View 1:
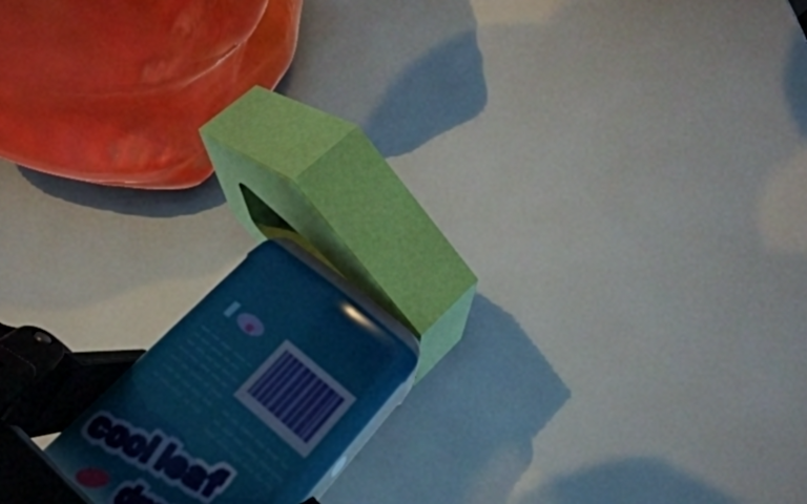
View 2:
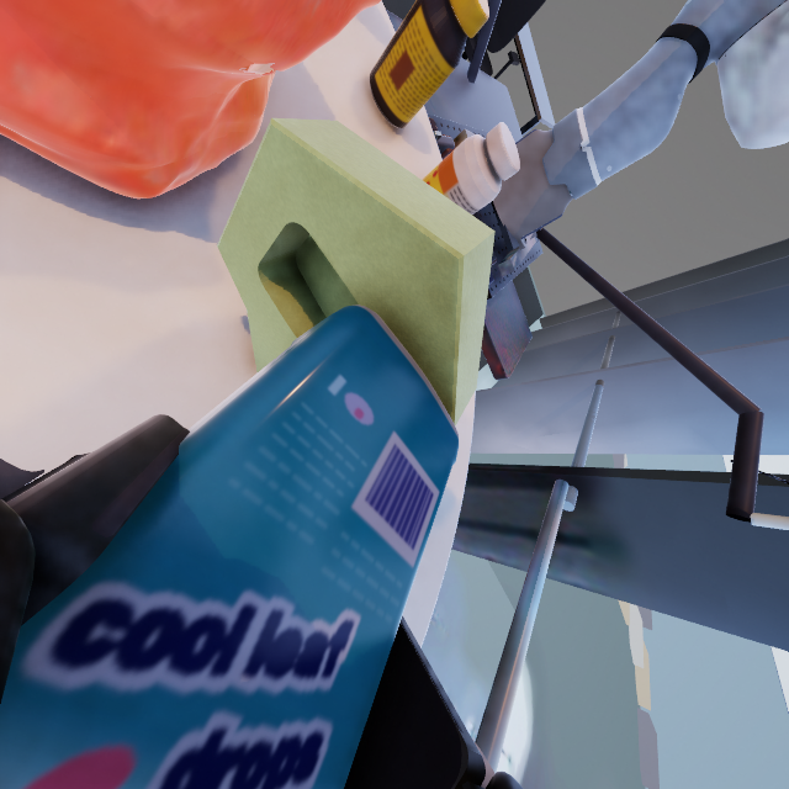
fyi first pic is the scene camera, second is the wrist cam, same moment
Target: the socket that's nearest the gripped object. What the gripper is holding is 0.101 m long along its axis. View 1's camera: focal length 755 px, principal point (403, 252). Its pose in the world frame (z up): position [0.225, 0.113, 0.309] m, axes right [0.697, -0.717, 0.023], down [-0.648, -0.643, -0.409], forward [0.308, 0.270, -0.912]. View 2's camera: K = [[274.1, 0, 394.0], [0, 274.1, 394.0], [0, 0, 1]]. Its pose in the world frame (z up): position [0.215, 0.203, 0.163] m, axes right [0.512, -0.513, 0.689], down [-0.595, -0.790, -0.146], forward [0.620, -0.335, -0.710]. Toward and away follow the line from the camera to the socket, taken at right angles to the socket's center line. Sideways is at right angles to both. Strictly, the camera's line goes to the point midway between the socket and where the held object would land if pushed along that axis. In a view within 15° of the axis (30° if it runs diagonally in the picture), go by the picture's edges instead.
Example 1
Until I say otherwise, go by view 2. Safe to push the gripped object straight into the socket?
Not yet. Swing the gripped object's back end 6° up in the image and 3° away from the camera, pivoting on its leading end. Move the gripped object 26.5 mm up in the image and 11.3 mm away from the camera. Then slide it straight in.

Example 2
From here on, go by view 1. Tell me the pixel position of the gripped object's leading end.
(350, 302)

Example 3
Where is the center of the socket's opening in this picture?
(310, 264)

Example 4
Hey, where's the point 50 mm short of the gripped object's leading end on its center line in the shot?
(230, 430)

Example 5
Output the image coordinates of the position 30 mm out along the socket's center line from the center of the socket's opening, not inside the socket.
(241, 326)

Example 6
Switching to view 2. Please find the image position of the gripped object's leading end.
(389, 384)

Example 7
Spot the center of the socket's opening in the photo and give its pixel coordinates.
(330, 334)

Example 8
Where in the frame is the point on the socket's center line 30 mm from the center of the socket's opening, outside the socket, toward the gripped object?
(263, 380)

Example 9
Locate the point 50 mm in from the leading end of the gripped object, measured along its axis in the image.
(294, 525)

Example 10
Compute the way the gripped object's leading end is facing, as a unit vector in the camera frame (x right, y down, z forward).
[0.41, -0.65, 0.64]

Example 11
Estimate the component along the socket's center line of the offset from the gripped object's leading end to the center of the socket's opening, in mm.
3.7 mm

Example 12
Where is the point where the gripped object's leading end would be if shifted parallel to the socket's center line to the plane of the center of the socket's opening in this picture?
(395, 378)

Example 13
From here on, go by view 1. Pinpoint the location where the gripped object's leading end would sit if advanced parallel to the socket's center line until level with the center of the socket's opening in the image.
(359, 294)

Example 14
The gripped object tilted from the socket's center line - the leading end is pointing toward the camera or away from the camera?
away

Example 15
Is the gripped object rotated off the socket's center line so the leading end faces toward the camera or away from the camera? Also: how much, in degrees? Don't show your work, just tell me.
away, 6°
